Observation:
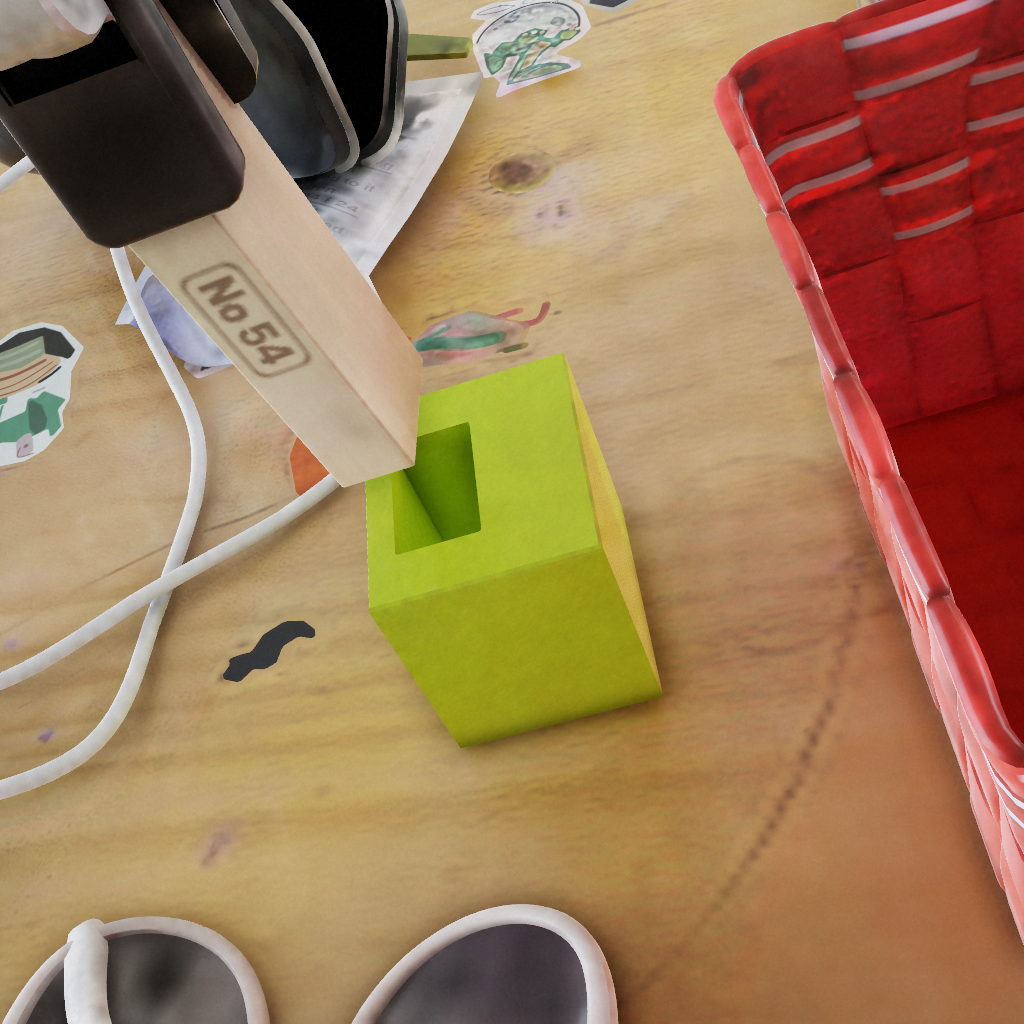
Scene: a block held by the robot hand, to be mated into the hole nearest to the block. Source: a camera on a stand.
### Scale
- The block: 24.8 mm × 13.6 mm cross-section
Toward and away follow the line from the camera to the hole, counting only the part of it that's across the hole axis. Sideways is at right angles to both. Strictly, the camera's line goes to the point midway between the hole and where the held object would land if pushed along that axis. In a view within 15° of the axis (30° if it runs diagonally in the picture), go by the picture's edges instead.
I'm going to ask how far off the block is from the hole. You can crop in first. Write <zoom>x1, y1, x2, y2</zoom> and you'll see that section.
<zoom>0, 50, 550, 600</zoom>
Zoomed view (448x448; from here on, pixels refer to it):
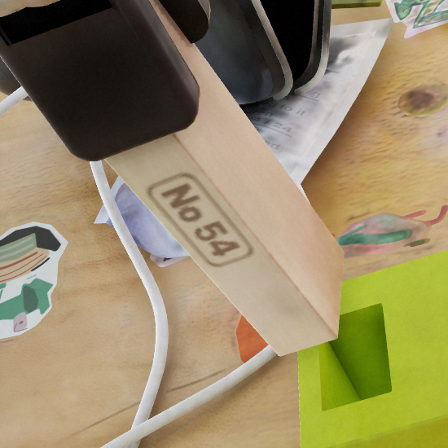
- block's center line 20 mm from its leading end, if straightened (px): (274, 233)

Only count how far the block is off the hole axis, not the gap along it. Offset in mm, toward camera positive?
-6 mm

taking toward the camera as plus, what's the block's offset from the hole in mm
-6 mm
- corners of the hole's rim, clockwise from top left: (317, 321), (382, 302), (392, 391), (321, 411)

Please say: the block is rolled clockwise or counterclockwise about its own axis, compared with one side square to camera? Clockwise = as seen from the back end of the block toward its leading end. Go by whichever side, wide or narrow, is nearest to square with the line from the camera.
clockwise
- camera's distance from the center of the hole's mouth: 21.5 cm
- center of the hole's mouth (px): (353, 355)

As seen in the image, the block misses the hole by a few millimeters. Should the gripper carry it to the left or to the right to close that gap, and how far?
To the right, 2 mm
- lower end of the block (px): (313, 303)

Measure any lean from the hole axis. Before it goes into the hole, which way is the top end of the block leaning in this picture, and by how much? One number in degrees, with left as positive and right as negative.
8°

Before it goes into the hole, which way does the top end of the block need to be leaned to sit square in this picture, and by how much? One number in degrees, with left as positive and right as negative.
-8°

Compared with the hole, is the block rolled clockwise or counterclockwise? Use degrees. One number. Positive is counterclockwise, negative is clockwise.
-7

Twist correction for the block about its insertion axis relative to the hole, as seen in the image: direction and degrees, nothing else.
counterclockwise 7°
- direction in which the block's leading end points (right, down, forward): [0.42, 0.57, 0.70]
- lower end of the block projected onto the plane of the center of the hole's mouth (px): (334, 342)

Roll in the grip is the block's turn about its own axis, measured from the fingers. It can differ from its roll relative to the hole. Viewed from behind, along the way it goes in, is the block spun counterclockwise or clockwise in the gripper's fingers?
clockwise
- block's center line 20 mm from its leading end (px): (261, 238)
